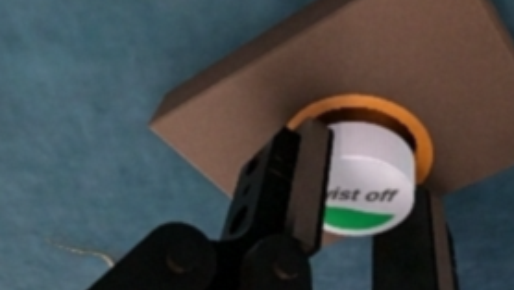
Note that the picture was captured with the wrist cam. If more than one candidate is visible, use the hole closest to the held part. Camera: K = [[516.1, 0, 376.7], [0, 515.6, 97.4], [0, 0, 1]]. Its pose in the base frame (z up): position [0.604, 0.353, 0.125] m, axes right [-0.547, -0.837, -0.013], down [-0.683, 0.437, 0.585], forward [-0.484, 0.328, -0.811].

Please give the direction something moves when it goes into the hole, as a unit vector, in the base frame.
[0.00, 0.00, -1.00]

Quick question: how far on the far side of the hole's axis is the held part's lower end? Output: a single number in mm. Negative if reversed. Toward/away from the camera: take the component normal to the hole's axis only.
-0.1

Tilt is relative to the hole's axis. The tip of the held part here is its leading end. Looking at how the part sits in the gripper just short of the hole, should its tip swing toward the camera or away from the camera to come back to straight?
Its tip should swing 4° away from the camera.

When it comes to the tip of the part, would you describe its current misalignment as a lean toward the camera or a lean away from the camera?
Toward

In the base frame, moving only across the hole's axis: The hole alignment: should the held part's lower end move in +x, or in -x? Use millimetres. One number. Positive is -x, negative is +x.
0.1

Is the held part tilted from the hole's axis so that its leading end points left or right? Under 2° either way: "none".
none

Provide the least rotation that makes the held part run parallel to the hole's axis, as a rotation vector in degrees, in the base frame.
[2, 3, 0]

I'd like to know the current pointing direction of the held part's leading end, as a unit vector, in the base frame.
[0.06, -0.03, -1.00]
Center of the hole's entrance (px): (356, 156)
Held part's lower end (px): (355, 165)
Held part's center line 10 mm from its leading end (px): (353, 193)
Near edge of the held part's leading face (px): (358, 121)
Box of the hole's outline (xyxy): [293, 106, 418, 200]
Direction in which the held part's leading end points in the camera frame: [0.01, -0.64, 0.77]
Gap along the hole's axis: 3.5 mm
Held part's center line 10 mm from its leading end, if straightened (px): (353, 191)
